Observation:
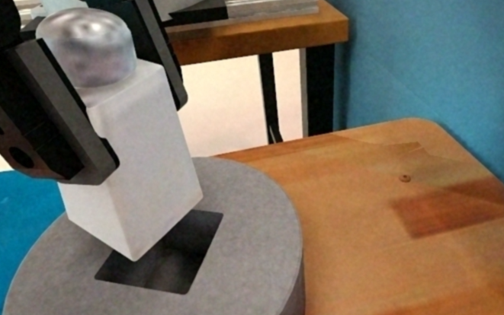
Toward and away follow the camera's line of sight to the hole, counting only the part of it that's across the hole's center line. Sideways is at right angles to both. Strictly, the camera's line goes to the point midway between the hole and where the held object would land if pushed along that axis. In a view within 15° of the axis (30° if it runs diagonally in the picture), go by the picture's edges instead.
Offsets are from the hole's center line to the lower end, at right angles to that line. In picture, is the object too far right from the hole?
No
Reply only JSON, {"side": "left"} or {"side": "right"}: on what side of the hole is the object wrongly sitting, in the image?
{"side": "left"}
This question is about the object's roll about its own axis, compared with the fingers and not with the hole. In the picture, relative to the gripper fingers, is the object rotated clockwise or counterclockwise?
It's rotated clockwise.
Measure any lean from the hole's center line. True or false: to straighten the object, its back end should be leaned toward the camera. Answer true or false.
false
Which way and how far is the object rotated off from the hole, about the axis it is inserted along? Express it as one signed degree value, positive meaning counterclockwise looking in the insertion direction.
-18°
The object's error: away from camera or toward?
Away from the camera.
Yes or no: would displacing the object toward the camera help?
Yes
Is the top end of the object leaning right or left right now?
Right
